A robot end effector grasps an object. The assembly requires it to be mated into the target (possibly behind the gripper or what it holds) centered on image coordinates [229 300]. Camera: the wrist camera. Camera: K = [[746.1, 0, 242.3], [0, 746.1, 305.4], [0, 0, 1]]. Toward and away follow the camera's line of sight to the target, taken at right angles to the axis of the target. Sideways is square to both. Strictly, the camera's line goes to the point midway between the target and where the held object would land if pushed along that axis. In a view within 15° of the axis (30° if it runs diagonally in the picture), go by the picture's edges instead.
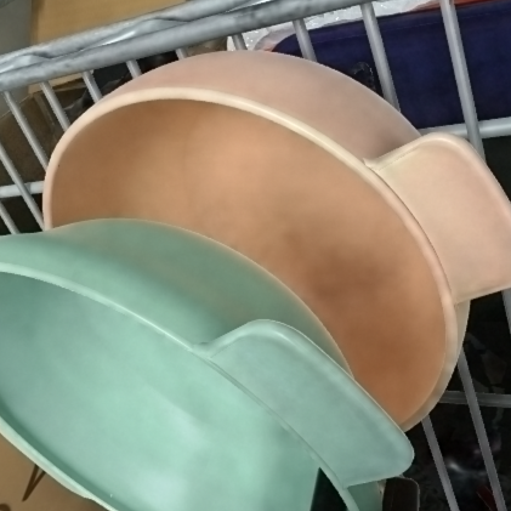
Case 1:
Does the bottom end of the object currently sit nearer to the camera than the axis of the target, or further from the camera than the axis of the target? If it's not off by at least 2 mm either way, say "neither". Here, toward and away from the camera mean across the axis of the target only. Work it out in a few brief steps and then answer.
Leading end at [212, 333], target at [229, 300]
Gap along the axis ≈ 8.2 mm
Pushed straight in, it lands at [226, 314]
Its miss has a component of 13.0 px further from the camera
Scale that way ≈ 2.35 px/mm
Offset = 13.0 / 2.35 = 5.5 mm
So: further
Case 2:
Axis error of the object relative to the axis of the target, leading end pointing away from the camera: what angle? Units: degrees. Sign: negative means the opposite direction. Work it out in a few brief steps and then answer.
If it were straight, the object would be seen about 53° from end-on
It's seen about 61° from end-on
Its back end leans 61 - 53 = 8° further from the camera, so its leading end points nearer to the camera
So: -8
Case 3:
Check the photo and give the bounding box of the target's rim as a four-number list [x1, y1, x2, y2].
[49, 102, 446, 447]
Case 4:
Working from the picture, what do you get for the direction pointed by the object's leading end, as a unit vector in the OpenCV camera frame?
[0.47, -0.70, 0.53]
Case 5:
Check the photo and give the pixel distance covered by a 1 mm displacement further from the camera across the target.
2.4
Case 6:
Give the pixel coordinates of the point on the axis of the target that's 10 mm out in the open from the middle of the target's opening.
[212, 325]
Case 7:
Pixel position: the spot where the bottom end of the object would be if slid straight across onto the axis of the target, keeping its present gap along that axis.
[215, 320]
